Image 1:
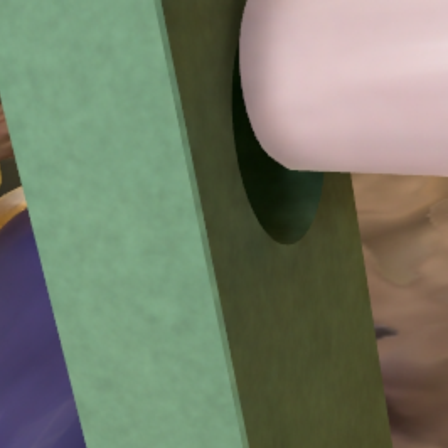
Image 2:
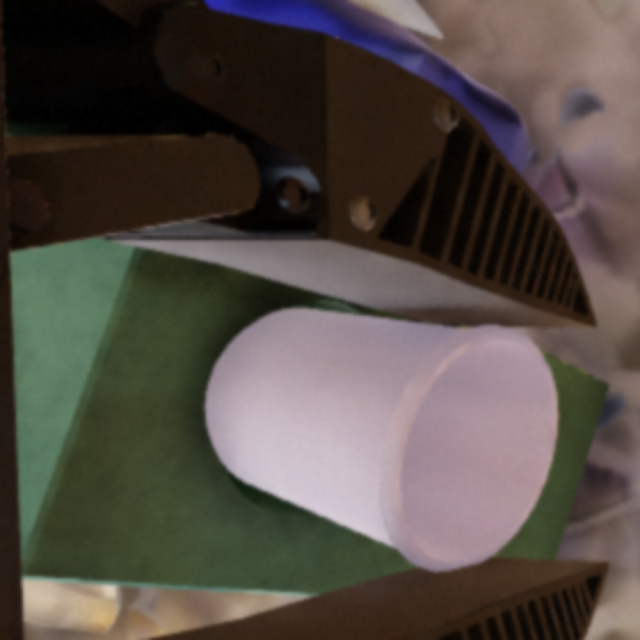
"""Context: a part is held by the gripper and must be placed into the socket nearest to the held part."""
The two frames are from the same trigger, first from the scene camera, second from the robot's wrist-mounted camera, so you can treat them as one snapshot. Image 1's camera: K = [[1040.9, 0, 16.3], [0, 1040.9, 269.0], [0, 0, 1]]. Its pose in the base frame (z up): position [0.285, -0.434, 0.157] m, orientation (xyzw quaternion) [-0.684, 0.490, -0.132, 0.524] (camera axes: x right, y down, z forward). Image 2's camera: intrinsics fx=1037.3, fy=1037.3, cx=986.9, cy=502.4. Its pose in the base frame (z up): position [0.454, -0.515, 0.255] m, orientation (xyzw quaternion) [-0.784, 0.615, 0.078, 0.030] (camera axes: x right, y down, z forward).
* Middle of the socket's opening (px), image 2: (315, 408)
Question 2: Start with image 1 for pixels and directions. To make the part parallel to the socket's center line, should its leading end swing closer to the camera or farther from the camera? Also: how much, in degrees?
0°
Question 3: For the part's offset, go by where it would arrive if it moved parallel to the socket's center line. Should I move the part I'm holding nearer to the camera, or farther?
I should move it farther.
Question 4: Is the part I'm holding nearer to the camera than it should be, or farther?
It's nearer than it should be.
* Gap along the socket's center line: 0 mm
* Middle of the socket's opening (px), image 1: (283, 123)
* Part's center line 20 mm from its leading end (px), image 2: (387, 425)
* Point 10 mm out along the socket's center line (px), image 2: (365, 421)
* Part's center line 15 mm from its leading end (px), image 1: (376, 57)
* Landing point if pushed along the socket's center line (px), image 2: (279, 395)
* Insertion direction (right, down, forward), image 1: [-0.81, 0.03, 0.59]
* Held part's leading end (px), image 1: (277, 71)
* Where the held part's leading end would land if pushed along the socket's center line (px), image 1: (275, 71)
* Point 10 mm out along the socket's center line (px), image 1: (347, 115)
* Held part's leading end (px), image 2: (280, 396)
